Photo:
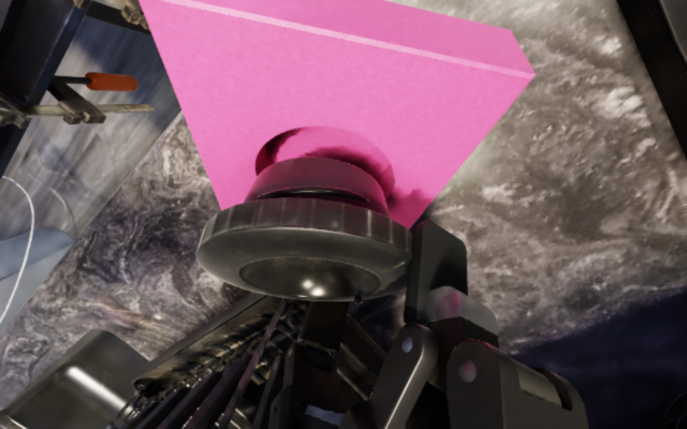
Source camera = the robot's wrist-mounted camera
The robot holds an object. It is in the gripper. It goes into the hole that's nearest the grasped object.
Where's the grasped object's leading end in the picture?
[319, 199]
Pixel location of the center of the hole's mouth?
[326, 181]
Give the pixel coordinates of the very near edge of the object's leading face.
[323, 156]
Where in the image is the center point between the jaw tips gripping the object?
[377, 245]
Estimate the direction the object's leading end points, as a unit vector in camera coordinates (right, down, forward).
[0.04, -0.87, 0.50]
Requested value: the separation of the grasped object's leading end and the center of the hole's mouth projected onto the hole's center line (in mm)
13.3
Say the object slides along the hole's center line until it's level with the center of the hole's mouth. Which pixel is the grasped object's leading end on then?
[321, 178]
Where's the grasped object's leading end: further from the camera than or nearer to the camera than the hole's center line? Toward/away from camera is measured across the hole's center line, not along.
Nearer
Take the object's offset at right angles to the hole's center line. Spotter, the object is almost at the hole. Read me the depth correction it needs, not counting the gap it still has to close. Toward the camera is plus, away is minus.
-1.8 mm
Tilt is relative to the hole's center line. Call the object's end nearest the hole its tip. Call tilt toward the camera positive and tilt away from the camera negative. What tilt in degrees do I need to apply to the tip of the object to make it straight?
-2°
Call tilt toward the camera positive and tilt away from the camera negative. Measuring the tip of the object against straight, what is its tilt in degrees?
+2°
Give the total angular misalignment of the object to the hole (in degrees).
2
